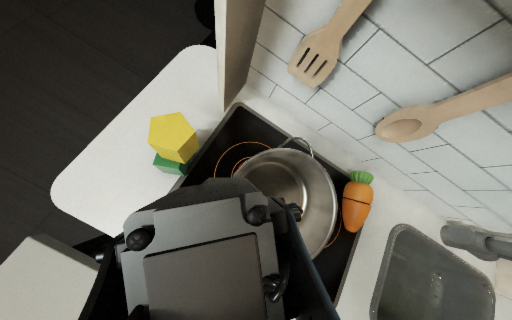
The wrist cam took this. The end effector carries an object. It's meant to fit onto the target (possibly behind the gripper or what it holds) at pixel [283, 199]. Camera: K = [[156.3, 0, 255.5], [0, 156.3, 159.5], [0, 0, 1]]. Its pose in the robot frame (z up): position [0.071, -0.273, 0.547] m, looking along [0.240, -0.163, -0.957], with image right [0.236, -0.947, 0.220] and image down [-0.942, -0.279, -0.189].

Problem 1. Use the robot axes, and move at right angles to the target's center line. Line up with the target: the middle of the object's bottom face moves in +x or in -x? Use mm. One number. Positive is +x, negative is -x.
3.6
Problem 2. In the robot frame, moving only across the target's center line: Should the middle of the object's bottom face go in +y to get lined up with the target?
No
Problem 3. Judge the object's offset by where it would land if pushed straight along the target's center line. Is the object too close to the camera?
Yes.
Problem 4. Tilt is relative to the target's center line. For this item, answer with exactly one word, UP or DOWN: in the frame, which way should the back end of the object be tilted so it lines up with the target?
UP
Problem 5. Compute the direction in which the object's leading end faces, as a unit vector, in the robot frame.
[0.15, 0.02, -0.99]
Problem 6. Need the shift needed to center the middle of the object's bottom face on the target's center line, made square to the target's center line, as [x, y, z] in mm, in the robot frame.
[3.6, -27.0, 0.0]
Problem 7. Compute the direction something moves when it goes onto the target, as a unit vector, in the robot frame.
[0.00, 0.00, -1.00]
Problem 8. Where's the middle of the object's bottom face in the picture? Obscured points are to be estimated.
[269, 198]
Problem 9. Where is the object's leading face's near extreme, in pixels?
[231, 192]
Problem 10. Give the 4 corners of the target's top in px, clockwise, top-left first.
[239, 104], [370, 191], [332, 307], [162, 210]
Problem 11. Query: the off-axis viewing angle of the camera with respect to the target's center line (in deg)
22°
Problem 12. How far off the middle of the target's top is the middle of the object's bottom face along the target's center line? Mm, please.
Hard to tell at this size: about 11 to 36 mm. A closer look would help.
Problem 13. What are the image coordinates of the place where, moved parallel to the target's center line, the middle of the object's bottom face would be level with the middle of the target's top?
[265, 197]
